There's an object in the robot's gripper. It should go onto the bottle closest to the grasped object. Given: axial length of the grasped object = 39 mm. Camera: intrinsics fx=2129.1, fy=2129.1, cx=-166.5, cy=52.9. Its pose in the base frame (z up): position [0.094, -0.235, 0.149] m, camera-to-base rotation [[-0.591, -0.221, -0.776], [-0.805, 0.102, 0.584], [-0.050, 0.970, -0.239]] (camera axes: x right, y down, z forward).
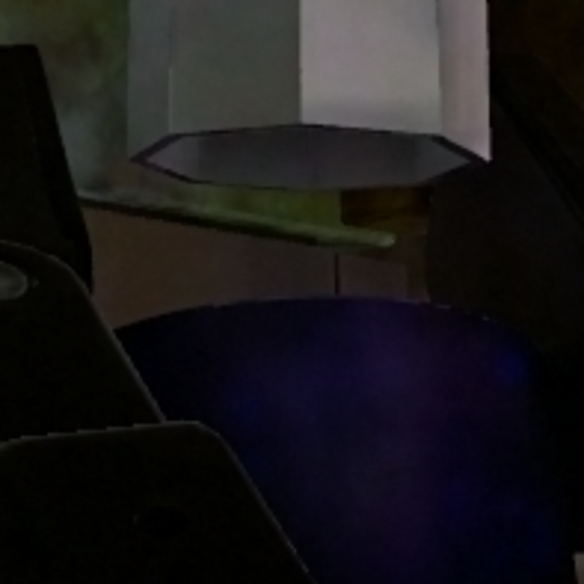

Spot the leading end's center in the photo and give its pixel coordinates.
(287, 387)

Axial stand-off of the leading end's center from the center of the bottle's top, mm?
14.2 mm

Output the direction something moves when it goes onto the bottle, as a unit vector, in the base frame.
[0.00, 0.00, -1.00]

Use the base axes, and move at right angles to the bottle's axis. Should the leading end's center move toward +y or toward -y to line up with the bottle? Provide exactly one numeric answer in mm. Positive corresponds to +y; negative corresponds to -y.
-5.6

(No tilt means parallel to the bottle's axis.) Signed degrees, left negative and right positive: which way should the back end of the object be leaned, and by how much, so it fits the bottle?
-4.9°

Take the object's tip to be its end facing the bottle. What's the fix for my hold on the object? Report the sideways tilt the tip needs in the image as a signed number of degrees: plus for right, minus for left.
4.9°

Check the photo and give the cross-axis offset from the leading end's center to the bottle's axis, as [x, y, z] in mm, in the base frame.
[9.2, -5.6, 0.0]

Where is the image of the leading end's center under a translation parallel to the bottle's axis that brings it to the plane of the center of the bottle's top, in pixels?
(287, 189)

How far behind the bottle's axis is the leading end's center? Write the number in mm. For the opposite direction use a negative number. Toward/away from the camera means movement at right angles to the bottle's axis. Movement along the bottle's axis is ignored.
10.7

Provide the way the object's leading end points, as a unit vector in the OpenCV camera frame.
[0.02, -0.87, 0.48]

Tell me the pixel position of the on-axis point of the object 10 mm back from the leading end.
(299, 526)

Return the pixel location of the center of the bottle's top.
(306, 160)

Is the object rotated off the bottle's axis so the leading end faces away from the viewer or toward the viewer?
away

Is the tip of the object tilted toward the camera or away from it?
away
